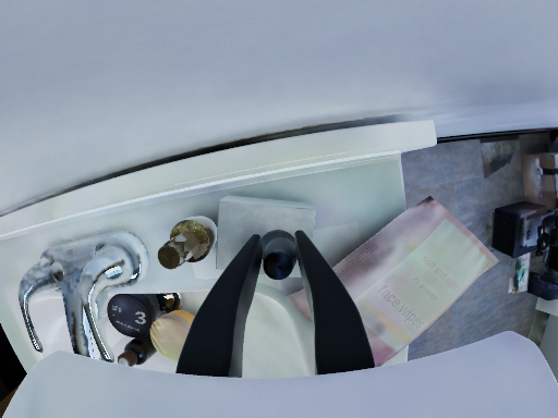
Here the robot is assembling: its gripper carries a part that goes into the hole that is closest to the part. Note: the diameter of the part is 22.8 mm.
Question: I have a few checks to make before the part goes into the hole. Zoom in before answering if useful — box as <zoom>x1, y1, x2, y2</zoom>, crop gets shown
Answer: <zoom>230, 190, 340, 300</zoom>
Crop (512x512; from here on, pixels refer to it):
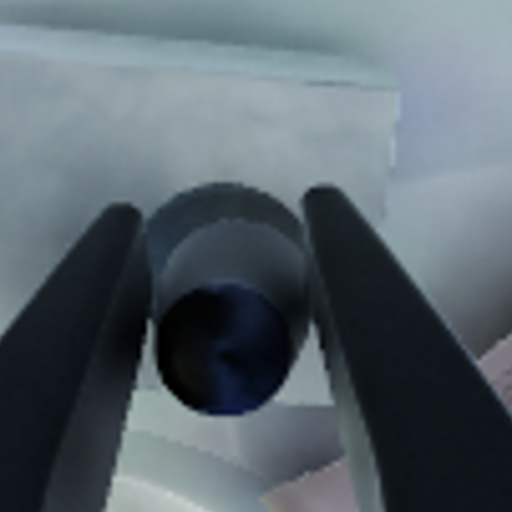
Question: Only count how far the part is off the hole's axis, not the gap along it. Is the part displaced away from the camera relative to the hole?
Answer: Yes
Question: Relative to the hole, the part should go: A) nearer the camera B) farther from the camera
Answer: A
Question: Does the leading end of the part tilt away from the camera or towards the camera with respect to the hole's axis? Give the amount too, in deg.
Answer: 8 degrees away
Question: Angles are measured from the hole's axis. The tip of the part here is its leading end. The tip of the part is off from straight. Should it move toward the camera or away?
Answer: toward
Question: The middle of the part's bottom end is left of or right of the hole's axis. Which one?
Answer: right
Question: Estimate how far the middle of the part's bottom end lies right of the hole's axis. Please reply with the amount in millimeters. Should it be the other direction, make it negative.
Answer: 2.2
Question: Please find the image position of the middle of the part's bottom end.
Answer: (237, 296)
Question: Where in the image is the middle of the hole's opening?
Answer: (224, 271)
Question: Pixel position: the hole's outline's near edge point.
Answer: (229, 182)
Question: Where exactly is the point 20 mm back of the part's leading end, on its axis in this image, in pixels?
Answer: (229, 325)
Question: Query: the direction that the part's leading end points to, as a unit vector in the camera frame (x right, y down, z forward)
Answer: [0.06, -0.02, 1.00]
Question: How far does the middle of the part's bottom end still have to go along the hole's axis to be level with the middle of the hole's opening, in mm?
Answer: Hard to tell at this size: probably 2 to 22 mm. A closer look would help.
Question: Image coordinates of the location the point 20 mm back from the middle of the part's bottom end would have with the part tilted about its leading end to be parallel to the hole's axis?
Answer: (235, 345)
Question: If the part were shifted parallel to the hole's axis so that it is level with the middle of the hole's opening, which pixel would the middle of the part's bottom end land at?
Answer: (238, 284)
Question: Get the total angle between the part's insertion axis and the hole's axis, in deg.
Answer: 8
